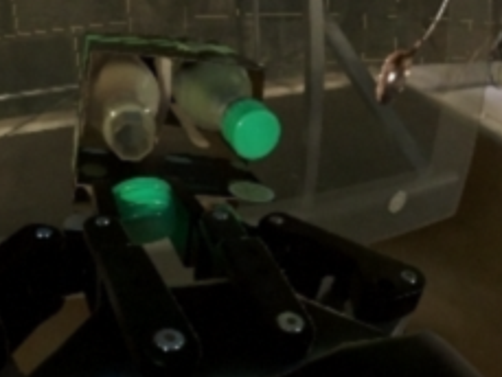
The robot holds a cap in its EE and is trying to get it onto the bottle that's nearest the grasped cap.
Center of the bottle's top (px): [132, 141]
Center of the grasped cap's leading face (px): [139, 194]
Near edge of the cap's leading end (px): [134, 177]
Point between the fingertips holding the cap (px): [135, 199]
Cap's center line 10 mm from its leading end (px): [142, 216]
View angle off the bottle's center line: 24°
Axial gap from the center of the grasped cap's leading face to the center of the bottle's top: 28.4 mm
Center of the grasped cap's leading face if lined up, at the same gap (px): [139, 170]
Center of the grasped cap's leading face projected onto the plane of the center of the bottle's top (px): [132, 162]
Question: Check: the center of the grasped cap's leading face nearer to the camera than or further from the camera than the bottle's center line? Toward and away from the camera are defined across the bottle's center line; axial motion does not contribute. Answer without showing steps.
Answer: Further
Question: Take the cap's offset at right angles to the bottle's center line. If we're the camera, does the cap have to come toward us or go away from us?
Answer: toward us
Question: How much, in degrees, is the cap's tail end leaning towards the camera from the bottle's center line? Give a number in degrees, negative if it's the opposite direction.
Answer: -27
